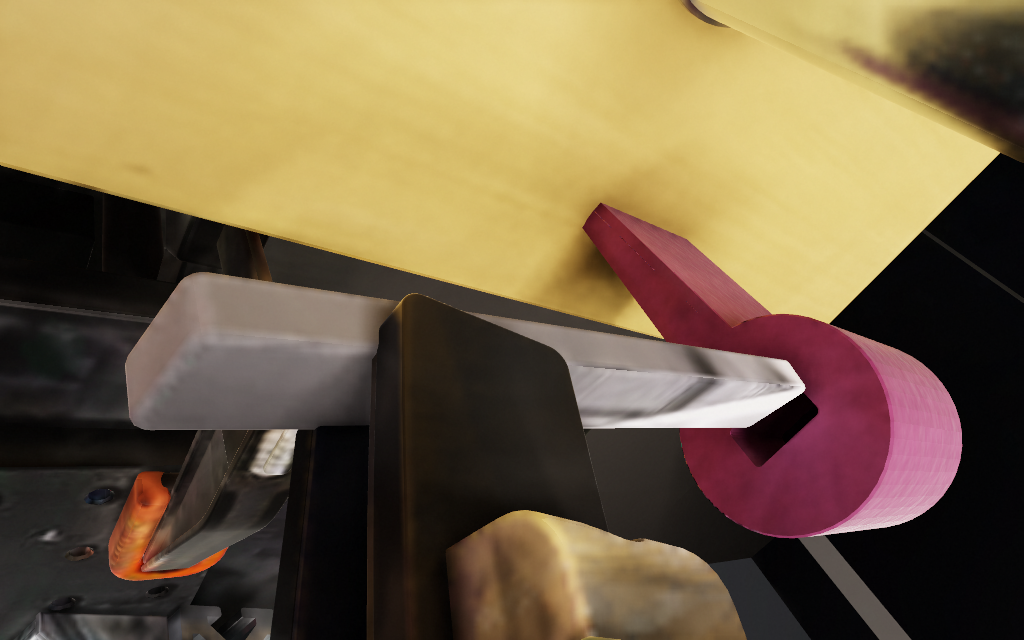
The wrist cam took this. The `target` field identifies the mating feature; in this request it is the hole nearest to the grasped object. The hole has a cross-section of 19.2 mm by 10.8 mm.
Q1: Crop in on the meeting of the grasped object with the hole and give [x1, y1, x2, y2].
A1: [590, 250, 910, 570]
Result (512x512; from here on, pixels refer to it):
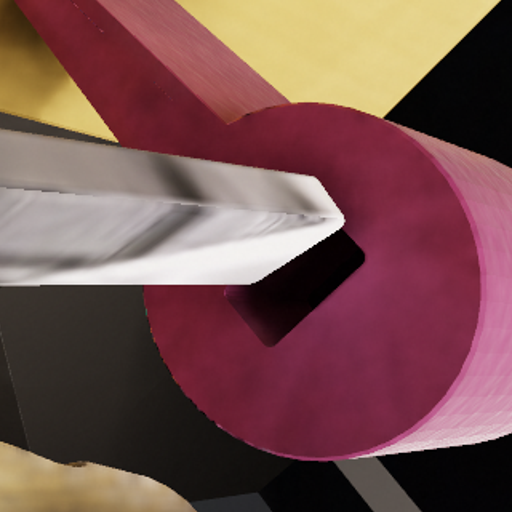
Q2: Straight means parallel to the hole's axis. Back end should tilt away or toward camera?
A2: away
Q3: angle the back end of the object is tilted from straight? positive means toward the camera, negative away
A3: +3°
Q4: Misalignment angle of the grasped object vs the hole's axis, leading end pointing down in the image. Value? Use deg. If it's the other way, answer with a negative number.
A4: -3
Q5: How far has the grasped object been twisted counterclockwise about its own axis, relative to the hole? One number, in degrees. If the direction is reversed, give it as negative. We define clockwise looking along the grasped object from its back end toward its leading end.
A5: -10
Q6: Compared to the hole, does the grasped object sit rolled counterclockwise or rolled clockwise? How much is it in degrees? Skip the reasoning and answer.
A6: 10° clockwise
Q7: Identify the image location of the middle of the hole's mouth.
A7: [291, 275]
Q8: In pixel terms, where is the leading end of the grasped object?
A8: [288, 230]
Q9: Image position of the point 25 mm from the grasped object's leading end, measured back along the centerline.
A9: [197, 223]
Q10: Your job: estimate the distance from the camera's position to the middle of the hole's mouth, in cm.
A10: 15.8 cm
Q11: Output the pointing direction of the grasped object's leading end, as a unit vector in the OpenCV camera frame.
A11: [0.71, 0.11, 0.69]
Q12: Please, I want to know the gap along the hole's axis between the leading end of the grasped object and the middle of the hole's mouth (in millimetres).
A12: 2.5
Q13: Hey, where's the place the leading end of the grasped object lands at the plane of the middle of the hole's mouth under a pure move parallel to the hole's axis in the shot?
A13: [296, 231]
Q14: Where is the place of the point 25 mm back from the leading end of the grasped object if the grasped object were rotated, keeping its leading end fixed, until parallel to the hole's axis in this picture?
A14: [189, 212]
